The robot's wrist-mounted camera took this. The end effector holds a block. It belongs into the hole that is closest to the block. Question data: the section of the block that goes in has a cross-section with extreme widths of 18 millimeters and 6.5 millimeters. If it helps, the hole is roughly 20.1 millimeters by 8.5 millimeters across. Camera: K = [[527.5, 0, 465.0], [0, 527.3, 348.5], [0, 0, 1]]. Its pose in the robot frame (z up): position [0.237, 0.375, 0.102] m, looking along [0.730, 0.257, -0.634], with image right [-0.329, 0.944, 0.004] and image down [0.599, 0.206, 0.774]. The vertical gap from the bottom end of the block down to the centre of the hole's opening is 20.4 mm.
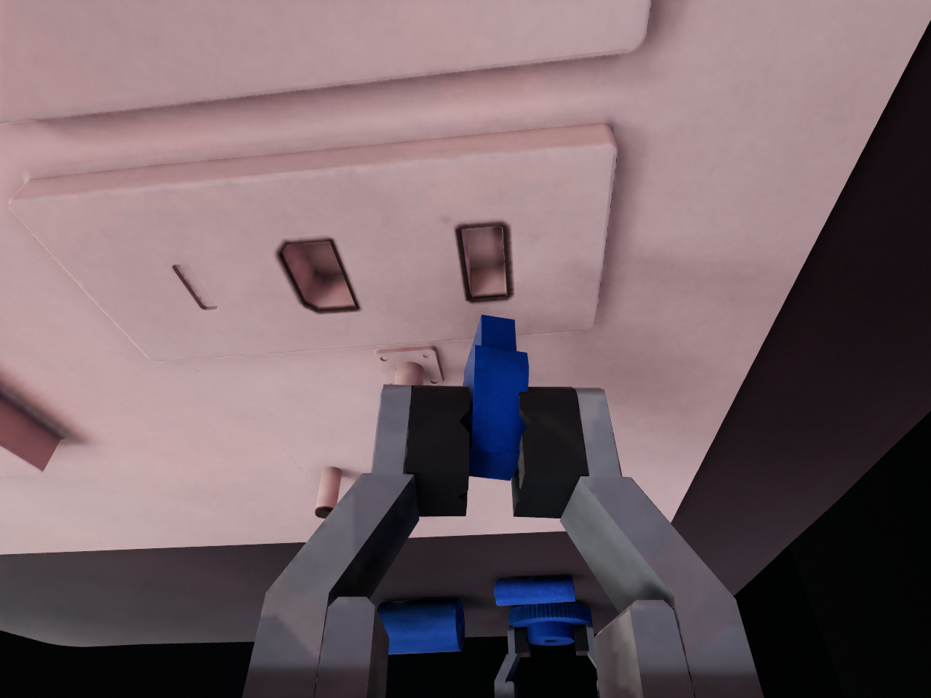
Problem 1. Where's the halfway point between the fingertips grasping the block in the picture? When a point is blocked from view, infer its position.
(490, 397)
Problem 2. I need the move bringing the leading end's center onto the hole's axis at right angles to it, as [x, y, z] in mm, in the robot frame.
[-2.9, -1.0, 0.0]
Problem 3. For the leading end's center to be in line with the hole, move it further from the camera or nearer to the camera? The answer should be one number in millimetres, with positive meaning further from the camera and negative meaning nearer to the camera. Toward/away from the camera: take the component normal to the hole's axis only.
-3.0
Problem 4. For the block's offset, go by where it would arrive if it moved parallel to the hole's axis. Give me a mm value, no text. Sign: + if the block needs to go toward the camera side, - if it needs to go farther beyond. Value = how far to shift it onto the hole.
3.0
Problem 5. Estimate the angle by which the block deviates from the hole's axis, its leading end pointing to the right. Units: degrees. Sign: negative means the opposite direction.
0.6
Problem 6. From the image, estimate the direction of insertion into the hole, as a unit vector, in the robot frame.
[0.00, 0.00, -1.00]
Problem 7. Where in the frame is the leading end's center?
(487, 347)
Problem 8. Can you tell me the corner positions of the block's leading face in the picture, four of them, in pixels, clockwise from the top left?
(481, 314), (515, 318), (493, 375), (463, 371)
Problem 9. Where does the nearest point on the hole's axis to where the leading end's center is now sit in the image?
(488, 336)
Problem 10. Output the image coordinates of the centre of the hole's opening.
(485, 265)
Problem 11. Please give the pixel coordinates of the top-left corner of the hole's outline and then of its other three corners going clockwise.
(460, 229), (502, 225), (507, 296), (470, 299)
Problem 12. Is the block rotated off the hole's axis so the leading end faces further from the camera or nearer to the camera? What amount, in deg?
0.2° further
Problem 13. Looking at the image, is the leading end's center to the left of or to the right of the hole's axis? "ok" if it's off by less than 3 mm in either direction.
ok
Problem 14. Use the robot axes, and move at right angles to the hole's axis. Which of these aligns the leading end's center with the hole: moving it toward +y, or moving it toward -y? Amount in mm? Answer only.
1.0 mm -y
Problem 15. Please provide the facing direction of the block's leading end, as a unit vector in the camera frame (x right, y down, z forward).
[0.01, -0.77, 0.64]
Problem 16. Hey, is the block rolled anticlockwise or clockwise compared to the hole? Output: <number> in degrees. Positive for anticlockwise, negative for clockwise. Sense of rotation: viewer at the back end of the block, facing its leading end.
-16.9
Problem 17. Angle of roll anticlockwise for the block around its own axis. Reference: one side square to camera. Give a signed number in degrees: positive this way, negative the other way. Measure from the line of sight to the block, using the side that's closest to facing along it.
-13.4
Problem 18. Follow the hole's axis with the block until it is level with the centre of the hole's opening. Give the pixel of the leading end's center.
(484, 275)
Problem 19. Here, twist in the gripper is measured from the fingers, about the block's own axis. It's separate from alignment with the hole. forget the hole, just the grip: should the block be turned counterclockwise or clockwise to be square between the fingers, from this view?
counterclockwise
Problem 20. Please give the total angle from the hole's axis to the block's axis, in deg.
0.6
